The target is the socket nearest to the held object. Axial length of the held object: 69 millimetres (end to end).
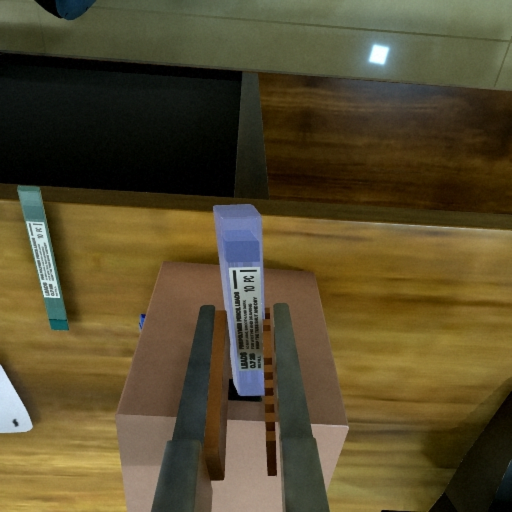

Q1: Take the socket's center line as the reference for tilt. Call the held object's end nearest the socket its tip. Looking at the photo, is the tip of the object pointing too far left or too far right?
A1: It's pointing too far right.
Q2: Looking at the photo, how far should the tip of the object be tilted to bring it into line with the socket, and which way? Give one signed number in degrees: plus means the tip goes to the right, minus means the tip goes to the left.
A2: -7°
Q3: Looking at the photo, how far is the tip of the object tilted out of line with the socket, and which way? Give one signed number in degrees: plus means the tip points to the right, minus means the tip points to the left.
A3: 7°
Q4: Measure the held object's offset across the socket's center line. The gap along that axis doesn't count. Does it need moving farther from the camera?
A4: Yes.
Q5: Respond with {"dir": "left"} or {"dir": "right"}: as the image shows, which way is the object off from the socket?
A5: {"dir": "right"}
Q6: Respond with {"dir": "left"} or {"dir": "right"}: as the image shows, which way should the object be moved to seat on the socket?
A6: {"dir": "left"}
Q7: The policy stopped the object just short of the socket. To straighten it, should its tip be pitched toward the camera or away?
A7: Its tip should be pitched toward the camera.
